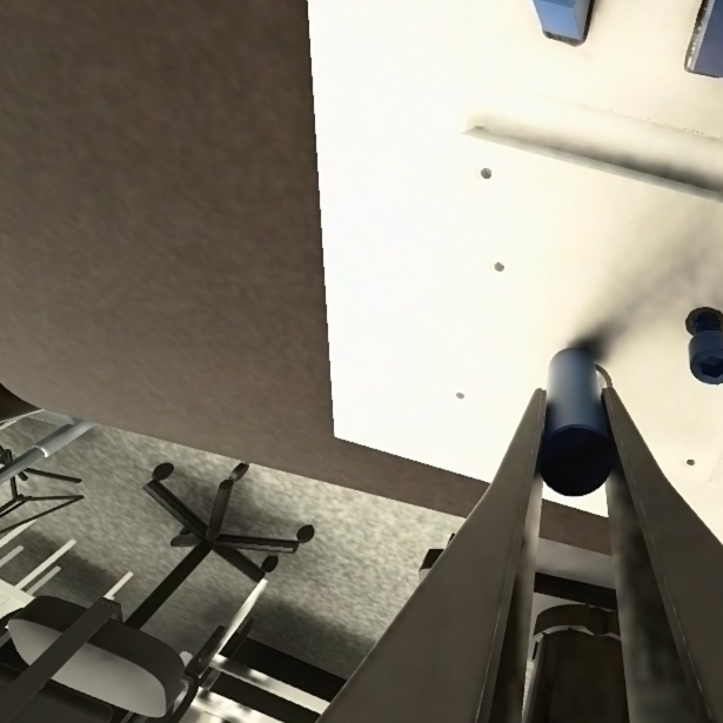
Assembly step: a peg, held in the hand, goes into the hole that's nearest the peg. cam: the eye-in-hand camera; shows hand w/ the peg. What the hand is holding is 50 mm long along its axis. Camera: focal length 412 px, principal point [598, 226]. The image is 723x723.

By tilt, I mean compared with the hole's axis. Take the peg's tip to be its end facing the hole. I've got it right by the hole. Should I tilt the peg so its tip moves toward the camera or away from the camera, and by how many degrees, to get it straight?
Tip toward the camera, 23°
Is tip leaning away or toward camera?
away
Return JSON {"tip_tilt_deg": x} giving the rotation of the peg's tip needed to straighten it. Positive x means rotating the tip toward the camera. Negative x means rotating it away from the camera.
{"tip_tilt_deg": 23}
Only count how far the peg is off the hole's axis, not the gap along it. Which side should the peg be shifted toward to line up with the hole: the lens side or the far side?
the far side
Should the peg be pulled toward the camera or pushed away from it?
pushed
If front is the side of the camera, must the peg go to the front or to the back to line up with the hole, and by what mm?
To the back, 9.6 mm.
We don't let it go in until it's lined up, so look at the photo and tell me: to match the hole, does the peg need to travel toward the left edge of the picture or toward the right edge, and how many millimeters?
Toward the right edge, 4.8 mm
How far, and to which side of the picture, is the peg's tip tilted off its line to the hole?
8° to the left
